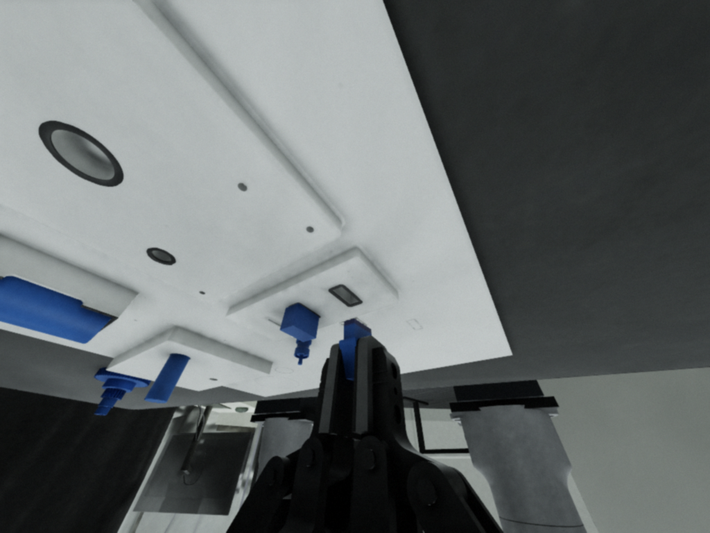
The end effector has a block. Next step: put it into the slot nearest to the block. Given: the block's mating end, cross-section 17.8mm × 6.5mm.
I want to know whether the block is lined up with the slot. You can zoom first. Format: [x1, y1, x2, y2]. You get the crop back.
[310, 270, 410, 370]
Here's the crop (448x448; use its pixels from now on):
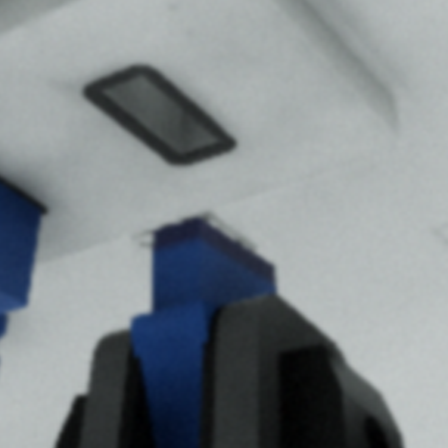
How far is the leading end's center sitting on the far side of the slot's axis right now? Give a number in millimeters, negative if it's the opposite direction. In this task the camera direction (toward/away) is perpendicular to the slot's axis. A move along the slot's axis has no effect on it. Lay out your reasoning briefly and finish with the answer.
Leading end at (216, 248), slot at (162, 118)
Gap along the axis ≈ 21.4 mm
Pushed straight in, it lands at (218, 103)
Its miss has a component of 17.5 px nearer to the camera
Scale that way ≈ 4.22 px/mm
Offset = 17.5 / 4.22 = 4.1 mm
=> -4.1
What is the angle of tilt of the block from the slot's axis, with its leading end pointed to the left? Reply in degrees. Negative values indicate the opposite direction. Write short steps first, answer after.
Leading end at (216, 248)
10 mm back along its center line: (218, 332)
If it were straight, that would be at (215, 329)
The difference has a component of 3.0 px to the right
At about 8.75 px/mm, that's 3.0 / 8.75 = 0.3 mm
Its back end leans asin(0.3 / 10) = 2° that way, so its leading end points to the left
=> 2
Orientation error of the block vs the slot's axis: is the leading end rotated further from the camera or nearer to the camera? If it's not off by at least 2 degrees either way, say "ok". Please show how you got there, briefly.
If it were straight, the block would be seen about 63° from end-on
It's seen about 67° from end-on
Its back end leans 67 - 63 = 4° further from the camera, so its leading end points nearer to the camera
=> nearer
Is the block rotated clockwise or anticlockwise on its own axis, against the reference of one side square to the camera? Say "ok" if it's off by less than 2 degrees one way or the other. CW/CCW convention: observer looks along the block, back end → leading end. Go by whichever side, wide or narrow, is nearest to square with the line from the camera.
anticlockwise
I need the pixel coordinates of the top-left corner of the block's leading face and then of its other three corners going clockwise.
(152, 229), (198, 216), (275, 266), (231, 277)
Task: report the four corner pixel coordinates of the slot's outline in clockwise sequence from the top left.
(97, 92), (142, 74), (222, 143), (179, 158)
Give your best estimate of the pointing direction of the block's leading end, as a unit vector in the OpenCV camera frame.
[-0.01, -0.79, 0.61]
